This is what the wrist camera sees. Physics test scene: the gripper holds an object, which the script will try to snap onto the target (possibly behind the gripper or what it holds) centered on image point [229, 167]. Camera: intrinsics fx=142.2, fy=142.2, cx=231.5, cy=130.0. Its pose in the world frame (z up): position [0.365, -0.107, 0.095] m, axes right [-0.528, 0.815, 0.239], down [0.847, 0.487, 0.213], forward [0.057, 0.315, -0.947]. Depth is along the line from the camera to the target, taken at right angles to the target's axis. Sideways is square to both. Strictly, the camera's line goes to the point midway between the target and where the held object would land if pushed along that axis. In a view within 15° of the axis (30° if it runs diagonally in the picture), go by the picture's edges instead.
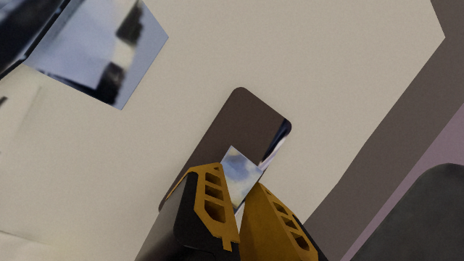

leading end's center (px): (233,177)
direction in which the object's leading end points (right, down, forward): [-0.18, -0.28, 0.94]
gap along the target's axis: 12.3 mm
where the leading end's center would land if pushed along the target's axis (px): (230,170)
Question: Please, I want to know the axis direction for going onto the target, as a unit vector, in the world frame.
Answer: [0.00, 0.00, -1.00]
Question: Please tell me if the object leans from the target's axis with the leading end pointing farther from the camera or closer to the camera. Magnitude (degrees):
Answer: closer, 2.0°
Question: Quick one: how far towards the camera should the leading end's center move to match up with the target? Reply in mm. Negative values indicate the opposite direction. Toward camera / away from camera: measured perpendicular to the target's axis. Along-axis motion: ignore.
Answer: +3.3
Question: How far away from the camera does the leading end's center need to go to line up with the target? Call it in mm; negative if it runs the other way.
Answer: -3.3
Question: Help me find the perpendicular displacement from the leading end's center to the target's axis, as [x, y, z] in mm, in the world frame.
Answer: [-2.8, -2.1, 0.0]
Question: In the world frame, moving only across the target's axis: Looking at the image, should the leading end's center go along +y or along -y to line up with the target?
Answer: -y
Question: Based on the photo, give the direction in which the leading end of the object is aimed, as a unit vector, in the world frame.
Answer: [-0.09, 0.02, -1.00]
